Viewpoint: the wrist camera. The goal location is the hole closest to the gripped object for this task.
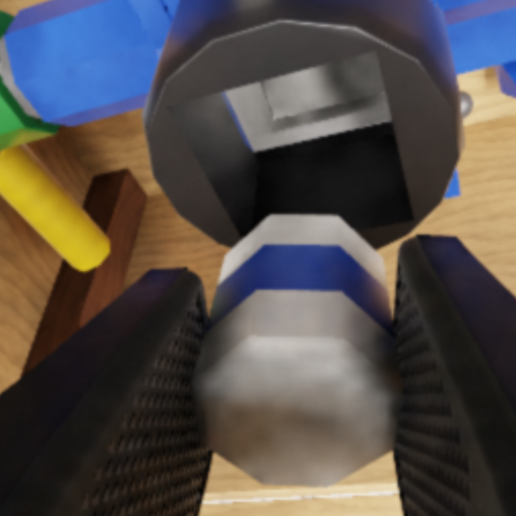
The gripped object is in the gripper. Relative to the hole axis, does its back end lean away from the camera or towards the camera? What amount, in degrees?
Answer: Towards, 19 degrees
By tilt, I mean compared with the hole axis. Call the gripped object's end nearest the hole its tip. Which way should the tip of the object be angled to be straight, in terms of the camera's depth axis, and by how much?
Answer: Toward the camera, 19°
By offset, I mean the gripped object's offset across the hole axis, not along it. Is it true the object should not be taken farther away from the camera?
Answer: Yes
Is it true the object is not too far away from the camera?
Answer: No
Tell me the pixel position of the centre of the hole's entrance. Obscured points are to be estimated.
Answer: [300, 168]
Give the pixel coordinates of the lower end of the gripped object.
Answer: [303, 276]
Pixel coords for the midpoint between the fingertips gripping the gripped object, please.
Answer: [299, 338]
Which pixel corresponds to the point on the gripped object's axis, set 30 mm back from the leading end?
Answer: [295, 430]
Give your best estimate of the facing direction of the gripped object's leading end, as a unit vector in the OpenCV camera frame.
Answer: [0.06, -0.56, 0.83]
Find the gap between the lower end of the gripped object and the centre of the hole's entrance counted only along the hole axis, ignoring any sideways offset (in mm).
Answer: 11.6 mm
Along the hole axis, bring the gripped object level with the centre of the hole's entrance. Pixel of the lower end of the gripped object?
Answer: [306, 218]
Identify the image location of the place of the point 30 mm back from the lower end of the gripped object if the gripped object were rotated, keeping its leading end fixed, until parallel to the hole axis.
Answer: [294, 478]
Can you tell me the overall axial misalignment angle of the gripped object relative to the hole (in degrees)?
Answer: 19 degrees
